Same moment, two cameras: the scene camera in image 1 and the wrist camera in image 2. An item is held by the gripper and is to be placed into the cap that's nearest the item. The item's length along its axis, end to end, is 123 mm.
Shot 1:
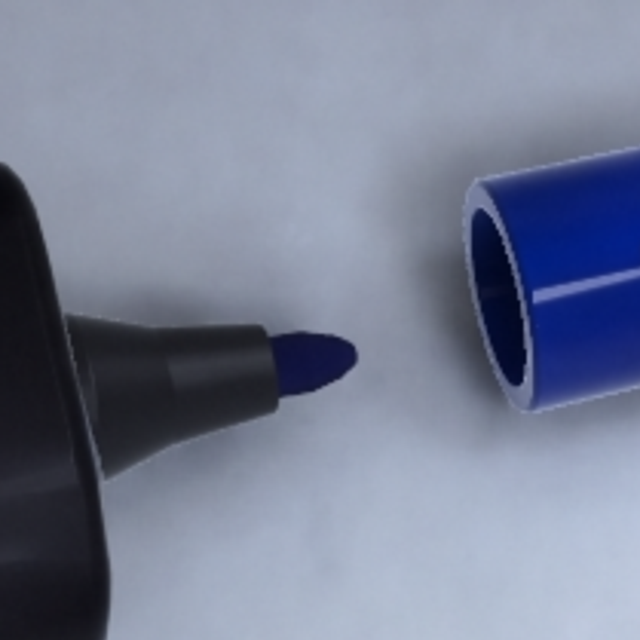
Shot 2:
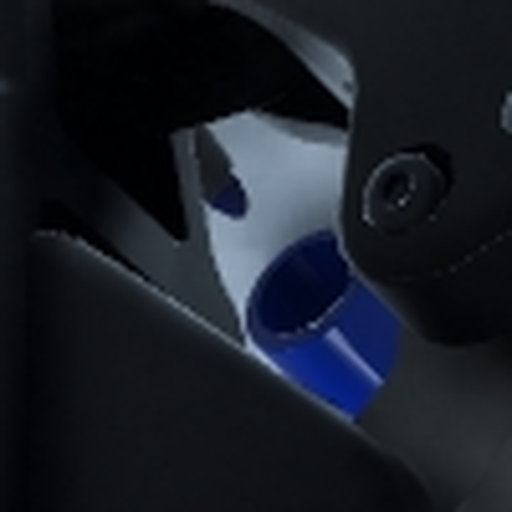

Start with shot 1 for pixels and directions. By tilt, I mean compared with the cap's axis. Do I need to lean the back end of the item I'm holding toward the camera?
No.

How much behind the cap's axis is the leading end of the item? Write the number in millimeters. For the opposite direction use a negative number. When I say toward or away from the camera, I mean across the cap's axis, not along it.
2

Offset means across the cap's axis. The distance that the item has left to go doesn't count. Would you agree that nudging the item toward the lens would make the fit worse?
No

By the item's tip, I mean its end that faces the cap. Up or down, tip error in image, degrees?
Down 3°

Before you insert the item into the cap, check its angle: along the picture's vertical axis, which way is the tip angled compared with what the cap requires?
Down
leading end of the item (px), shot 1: [357, 353]
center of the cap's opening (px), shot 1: [498, 297]
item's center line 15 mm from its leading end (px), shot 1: [161, 386]
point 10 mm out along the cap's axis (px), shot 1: [369, 326]
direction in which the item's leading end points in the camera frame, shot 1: [0.95, -0.18, 0.24]
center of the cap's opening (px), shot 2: [304, 286]
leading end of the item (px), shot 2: [244, 214]
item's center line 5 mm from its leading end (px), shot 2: [219, 188]
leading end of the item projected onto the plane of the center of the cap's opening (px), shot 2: [299, 275]
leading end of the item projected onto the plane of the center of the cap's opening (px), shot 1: [498, 322]
